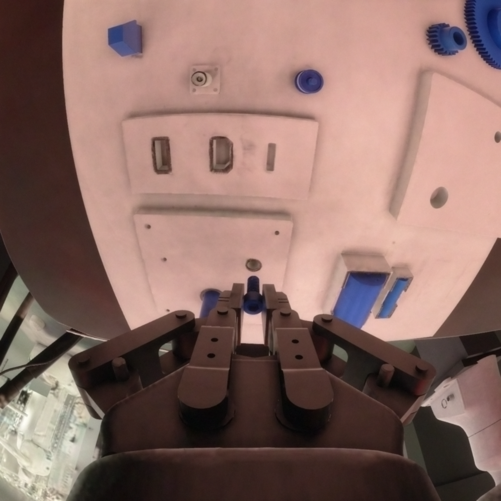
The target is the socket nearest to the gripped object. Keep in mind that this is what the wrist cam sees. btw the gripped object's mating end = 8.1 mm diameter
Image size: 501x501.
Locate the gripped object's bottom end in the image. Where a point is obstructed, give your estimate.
[253, 280]
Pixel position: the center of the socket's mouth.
[253, 265]
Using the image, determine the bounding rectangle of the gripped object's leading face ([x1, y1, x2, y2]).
[247, 275, 259, 284]
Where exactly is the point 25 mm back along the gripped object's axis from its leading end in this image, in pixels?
[253, 304]
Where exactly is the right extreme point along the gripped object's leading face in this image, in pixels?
[259, 280]
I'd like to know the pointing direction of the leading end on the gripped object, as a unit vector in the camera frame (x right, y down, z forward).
[0.02, -0.49, 0.87]
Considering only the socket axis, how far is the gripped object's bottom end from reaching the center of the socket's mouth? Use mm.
15.9 mm
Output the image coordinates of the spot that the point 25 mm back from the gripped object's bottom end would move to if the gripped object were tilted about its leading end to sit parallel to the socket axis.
[252, 307]
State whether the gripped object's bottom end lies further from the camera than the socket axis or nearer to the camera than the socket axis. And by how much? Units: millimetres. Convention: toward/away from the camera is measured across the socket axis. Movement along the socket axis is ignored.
further, 0.1 mm
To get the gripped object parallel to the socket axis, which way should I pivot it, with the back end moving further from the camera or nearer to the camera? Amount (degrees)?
further, 6.6°
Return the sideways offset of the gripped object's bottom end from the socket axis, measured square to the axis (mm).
0.4 mm
